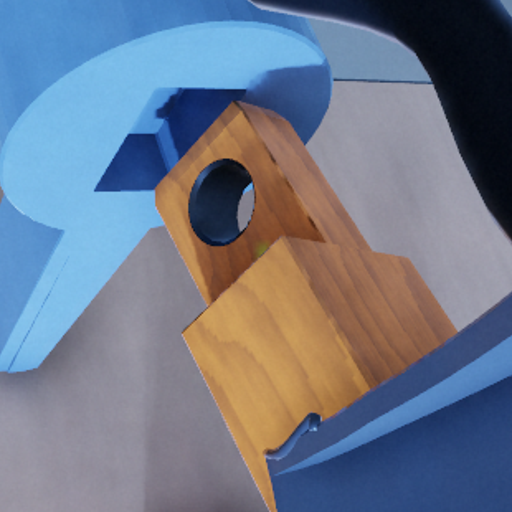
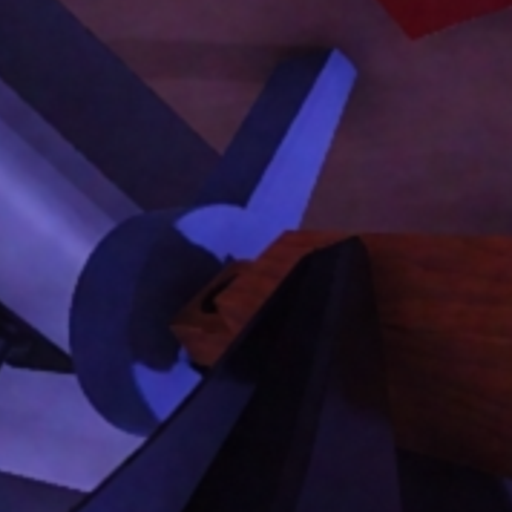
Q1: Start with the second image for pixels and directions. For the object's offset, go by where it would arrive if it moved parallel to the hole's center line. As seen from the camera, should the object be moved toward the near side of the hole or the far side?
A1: far
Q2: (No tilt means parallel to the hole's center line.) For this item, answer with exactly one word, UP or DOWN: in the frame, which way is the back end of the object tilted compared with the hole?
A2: DOWN
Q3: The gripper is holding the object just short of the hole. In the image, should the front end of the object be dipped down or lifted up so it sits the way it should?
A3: down
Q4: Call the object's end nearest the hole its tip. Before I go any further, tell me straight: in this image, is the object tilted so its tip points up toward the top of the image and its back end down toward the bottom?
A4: Yes
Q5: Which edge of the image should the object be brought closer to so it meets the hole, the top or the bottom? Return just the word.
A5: bottom
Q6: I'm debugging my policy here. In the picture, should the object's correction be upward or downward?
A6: Downward
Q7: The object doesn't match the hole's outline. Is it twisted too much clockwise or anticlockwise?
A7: clockwise
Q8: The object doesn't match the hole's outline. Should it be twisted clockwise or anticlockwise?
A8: anticlockwise
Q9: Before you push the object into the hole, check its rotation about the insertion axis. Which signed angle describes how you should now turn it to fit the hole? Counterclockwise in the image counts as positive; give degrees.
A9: +18°
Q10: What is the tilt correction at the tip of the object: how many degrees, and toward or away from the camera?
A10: 7° toward the camera
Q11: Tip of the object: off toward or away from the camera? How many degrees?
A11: Away, 7°
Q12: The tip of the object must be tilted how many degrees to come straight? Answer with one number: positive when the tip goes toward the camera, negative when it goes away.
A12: +7°
